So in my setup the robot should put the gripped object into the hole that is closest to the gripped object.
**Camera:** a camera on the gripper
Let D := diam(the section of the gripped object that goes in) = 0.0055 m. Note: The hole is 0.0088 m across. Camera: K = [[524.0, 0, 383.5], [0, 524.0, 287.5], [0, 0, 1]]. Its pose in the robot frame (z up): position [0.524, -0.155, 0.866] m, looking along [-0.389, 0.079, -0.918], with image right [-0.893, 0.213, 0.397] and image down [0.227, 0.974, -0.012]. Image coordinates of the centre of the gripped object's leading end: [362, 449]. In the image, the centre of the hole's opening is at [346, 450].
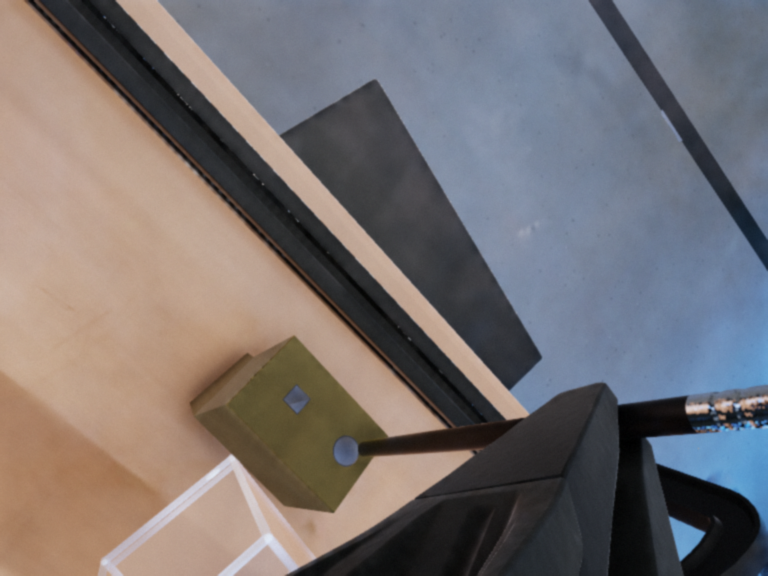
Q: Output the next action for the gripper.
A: Shift the gripped object 0.0017 m closer to the camera. Then slide it straight in.

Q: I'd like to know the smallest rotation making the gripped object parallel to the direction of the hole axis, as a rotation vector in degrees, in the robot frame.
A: [-1, 1, 0]

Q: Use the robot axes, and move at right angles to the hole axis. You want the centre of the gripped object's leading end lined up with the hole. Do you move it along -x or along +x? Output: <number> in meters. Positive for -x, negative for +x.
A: -0.0016

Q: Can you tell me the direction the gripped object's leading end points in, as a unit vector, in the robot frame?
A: [0.24, 0.24, -0.94]
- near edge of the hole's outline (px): [333, 451]
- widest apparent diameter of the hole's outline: 29 px
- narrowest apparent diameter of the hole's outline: 24 px
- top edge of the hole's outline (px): [345, 436]
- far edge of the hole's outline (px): [358, 450]
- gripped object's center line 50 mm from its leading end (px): [468, 438]
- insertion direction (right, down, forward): [-0.53, 0.28, 0.80]
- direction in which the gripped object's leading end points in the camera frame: [-0.53, 0.30, 0.79]
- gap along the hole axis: 0.0078 m
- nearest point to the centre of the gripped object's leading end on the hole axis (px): [357, 450]
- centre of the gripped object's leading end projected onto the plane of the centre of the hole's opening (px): [350, 450]
